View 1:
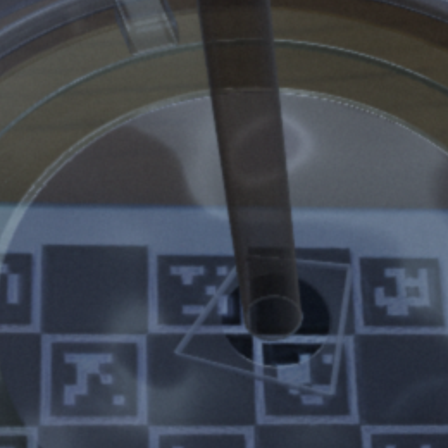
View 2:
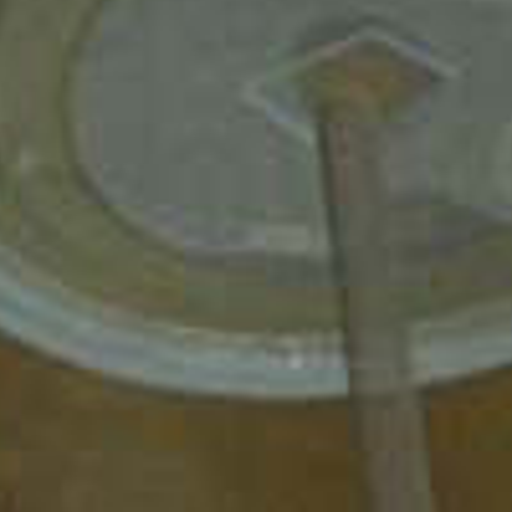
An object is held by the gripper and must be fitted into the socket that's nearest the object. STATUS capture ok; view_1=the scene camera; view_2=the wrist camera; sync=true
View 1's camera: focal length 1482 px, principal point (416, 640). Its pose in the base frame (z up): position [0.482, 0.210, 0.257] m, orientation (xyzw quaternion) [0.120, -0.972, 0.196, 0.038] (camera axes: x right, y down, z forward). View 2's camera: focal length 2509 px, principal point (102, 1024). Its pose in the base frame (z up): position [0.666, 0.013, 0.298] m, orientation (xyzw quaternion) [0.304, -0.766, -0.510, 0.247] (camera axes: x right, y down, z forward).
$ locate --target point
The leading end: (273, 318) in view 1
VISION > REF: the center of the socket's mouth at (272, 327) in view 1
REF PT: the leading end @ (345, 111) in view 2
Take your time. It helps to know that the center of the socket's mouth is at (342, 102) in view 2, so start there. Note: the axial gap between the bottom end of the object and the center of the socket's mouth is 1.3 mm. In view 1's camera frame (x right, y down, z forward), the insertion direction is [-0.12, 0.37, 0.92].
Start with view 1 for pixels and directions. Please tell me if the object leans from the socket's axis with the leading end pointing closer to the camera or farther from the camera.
Closer

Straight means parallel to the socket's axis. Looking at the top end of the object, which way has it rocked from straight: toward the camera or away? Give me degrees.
Away from the camera, 8°

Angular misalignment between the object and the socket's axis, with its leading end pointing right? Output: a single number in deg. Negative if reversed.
7
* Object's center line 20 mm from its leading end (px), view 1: (253, 165)
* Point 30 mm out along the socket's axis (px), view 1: (284, 124)
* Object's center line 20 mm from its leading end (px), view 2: (364, 253)
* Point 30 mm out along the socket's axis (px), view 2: (375, 358)
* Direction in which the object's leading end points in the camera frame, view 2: [-0.04, -0.85, 0.52]
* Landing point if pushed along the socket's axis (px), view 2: (343, 100)
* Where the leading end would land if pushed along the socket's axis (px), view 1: (272, 326)
